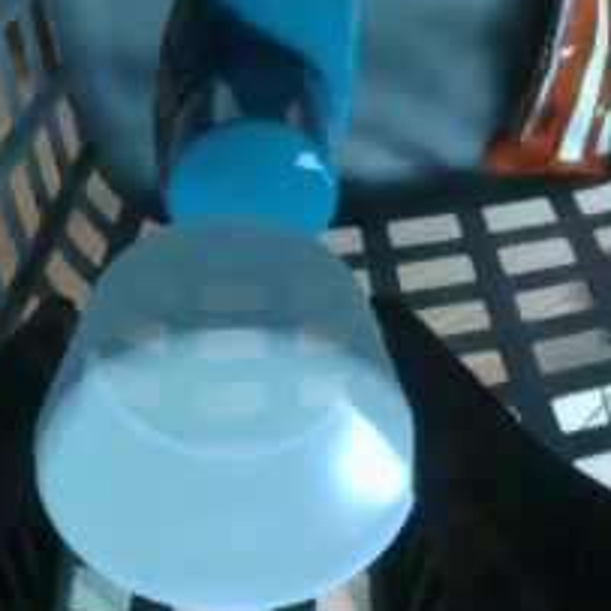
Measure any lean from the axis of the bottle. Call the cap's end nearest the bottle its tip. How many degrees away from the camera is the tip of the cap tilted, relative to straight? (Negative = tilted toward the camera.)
13°

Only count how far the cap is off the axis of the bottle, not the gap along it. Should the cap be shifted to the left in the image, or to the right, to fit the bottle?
It should be shifted to the right.

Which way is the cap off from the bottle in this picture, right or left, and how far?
Left, 2.4 mm

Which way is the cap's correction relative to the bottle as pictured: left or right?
Right

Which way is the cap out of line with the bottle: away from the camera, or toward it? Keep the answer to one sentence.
It is out of line toward the camera.

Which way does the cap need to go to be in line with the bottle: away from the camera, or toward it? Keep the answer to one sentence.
It needs to go away from the camera.
